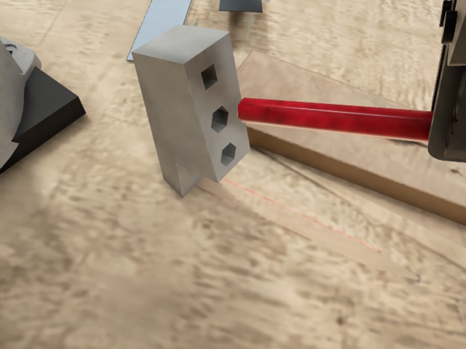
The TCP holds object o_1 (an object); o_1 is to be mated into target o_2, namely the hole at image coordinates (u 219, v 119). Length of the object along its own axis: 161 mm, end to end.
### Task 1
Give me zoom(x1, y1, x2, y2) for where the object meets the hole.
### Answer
zoom(170, 10, 330, 170)
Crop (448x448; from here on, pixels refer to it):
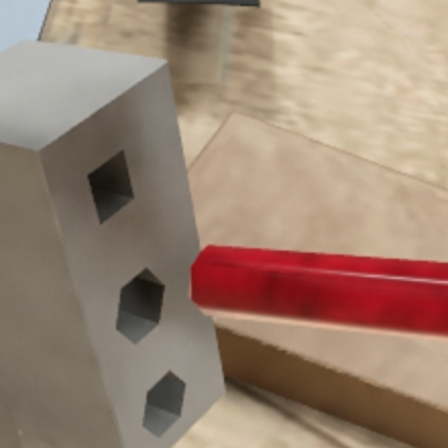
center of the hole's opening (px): (140, 306)
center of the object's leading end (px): (199, 279)
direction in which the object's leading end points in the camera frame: [-0.89, -0.17, 0.42]
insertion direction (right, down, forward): [-0.78, -0.34, 0.53]
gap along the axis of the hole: 12.0 mm
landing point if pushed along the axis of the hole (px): (135, 260)
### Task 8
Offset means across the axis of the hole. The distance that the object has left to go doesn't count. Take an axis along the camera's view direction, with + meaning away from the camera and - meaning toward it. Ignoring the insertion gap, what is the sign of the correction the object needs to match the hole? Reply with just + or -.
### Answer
+
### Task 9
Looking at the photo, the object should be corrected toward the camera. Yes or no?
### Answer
No
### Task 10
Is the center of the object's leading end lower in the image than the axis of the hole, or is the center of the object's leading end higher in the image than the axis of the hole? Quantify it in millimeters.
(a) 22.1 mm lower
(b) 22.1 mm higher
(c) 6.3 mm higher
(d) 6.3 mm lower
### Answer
c
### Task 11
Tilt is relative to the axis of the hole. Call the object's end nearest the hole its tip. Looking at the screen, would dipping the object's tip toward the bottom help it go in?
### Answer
No
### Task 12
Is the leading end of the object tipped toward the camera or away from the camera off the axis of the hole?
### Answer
toward
